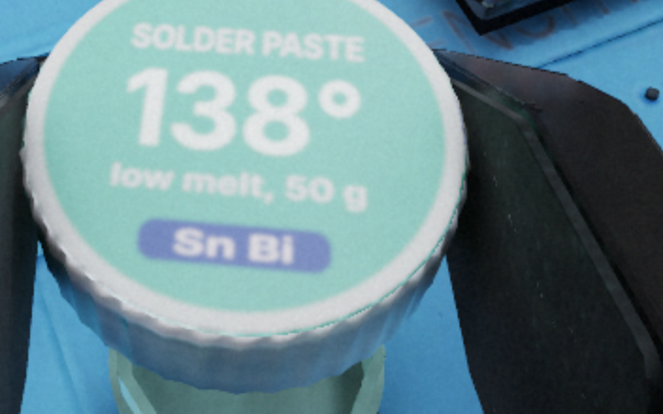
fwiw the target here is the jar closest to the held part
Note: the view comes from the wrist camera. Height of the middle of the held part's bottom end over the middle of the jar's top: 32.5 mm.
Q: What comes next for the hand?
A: Tilt the held part's upper end 2.1 degrees toward the camera, pivoting on its lower end. Move the held part 2.3 mm right and 1.6 mm toward the camera. Then guide it straight on.
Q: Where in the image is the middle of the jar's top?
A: (247, 329)
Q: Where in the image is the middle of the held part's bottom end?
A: (237, 192)
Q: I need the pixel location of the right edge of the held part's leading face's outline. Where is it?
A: (444, 212)
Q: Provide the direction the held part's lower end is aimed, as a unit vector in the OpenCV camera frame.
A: [0.04, 0.61, 0.79]
